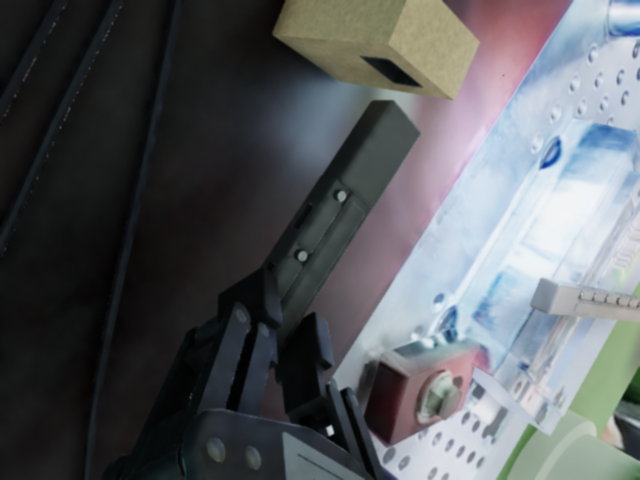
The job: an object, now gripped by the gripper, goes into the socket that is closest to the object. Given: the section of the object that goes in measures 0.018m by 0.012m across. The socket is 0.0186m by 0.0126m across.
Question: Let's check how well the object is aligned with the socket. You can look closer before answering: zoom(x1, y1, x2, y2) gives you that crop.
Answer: zoom(200, 0, 510, 310)
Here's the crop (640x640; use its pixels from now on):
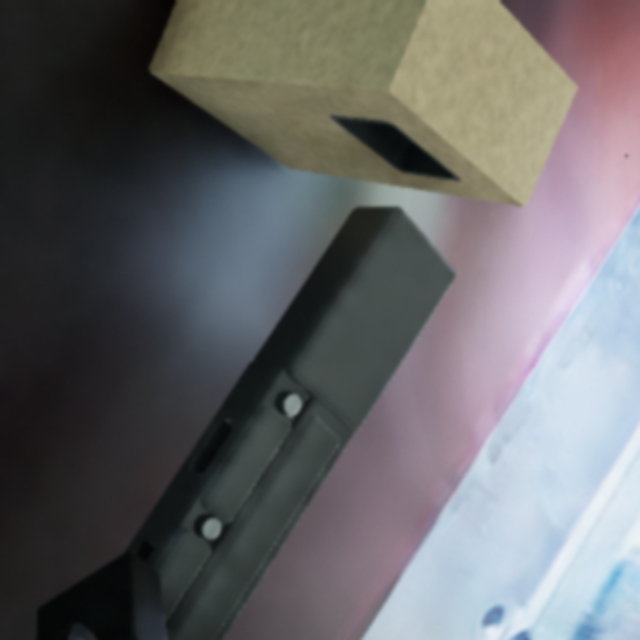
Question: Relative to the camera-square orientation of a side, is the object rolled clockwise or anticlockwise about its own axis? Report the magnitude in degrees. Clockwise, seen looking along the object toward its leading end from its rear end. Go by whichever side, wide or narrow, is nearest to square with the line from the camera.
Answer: clockwise, 34°
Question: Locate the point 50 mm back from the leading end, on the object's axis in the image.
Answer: (246, 487)
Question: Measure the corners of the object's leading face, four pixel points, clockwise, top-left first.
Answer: (354, 202), (401, 202), (462, 274), (414, 271)
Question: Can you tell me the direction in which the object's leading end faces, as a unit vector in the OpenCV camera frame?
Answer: [0.54, -0.83, 0.14]
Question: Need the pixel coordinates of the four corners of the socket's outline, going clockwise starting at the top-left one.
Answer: (333, 118), (391, 124), (456, 178), (400, 170)
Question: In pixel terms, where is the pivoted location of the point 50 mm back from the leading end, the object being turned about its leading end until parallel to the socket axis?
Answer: (290, 513)
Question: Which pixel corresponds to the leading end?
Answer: (408, 238)
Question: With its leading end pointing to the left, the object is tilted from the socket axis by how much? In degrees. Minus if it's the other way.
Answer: -10
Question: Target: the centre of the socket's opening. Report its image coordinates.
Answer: (396, 148)
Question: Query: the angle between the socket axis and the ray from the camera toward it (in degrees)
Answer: 75°
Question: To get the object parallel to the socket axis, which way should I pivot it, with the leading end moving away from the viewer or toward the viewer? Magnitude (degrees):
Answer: toward, 12°
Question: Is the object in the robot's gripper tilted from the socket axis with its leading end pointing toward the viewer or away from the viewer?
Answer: away
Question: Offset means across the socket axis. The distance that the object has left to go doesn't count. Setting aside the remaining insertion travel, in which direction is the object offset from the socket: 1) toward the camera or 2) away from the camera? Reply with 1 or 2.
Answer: 2
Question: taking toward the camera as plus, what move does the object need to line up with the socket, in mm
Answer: +4.9 mm
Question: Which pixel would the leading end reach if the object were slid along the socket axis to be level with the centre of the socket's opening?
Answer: (435, 174)
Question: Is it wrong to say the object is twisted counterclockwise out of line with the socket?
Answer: No
